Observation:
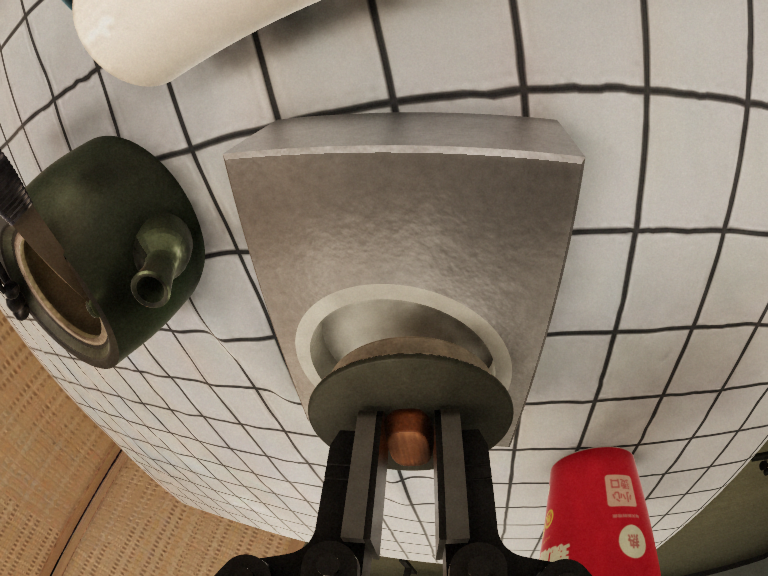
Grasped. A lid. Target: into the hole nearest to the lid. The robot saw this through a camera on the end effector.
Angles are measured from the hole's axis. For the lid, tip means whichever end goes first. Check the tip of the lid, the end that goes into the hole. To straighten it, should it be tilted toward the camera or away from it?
Toward the camera
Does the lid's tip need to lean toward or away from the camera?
It needs to lean toward the camera.
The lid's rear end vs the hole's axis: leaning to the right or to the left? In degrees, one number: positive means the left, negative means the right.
-8.5
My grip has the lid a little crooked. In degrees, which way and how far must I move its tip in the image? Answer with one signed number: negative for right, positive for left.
-8.5°
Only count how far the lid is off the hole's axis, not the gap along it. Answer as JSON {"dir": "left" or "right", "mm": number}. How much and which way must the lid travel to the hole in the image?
{"dir": "left", "mm": 5.0}
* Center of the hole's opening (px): (399, 372)
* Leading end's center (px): (411, 393)
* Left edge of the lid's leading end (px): (328, 383)
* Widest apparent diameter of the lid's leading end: 165 px
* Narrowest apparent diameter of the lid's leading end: 101 px
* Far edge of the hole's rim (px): (390, 420)
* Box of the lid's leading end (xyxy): [328, 334, 493, 435]
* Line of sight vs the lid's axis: 52.8 deg
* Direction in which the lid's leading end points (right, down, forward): [0.06, -0.61, 0.79]
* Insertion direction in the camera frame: [0.21, -0.61, 0.76]
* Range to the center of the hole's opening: 12.9 cm
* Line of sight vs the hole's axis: 51.5 deg
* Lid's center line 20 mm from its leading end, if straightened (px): (399, 447)
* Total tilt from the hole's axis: 8.7 deg
